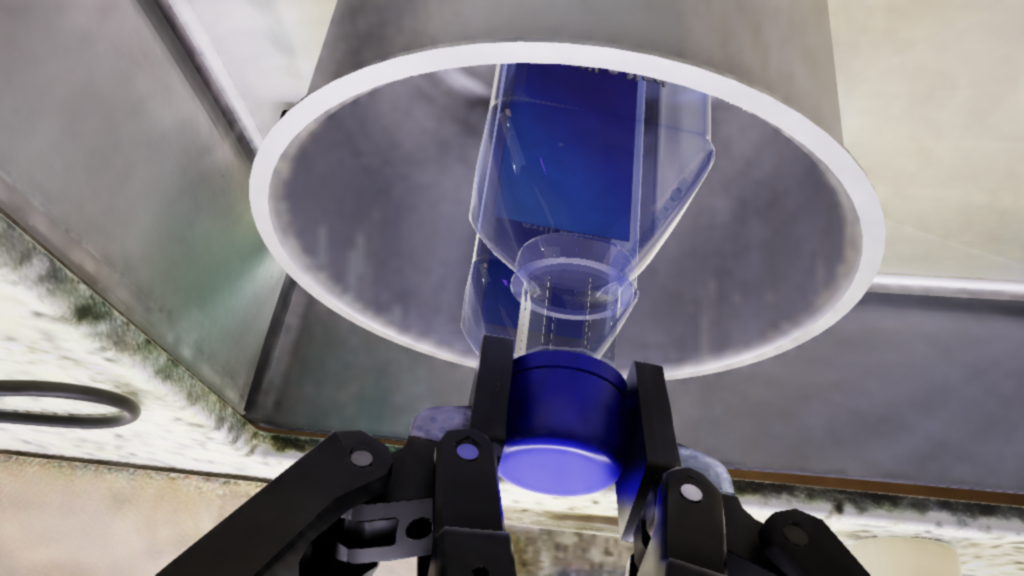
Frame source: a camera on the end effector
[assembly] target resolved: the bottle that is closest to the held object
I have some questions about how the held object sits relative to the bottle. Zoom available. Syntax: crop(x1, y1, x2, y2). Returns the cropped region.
crop(440, 280, 680, 520)
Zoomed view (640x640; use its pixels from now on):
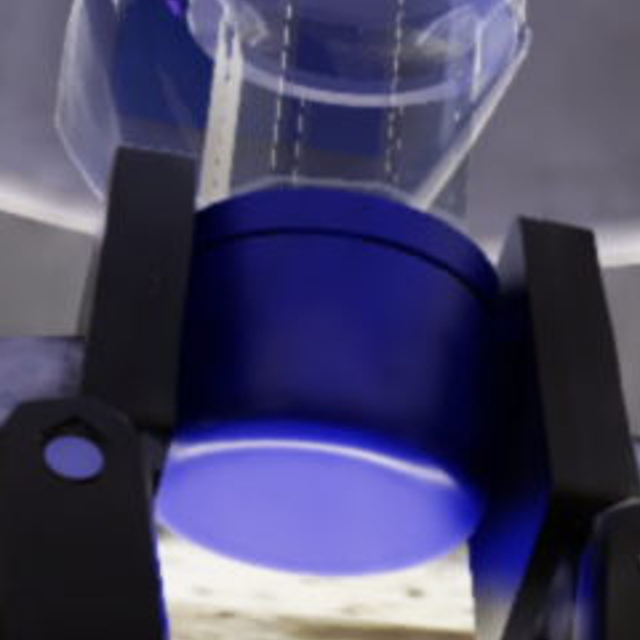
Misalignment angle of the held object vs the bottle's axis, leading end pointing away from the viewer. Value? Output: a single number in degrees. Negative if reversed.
10
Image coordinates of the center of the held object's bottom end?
(326, 286)
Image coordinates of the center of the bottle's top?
(331, 232)
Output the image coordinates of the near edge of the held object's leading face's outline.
(335, 189)
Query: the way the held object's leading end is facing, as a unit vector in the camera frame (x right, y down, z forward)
[0.12, -0.77, 0.62]
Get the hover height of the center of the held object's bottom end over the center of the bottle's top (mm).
5.3
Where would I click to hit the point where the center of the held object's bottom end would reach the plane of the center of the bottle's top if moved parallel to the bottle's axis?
(331, 232)
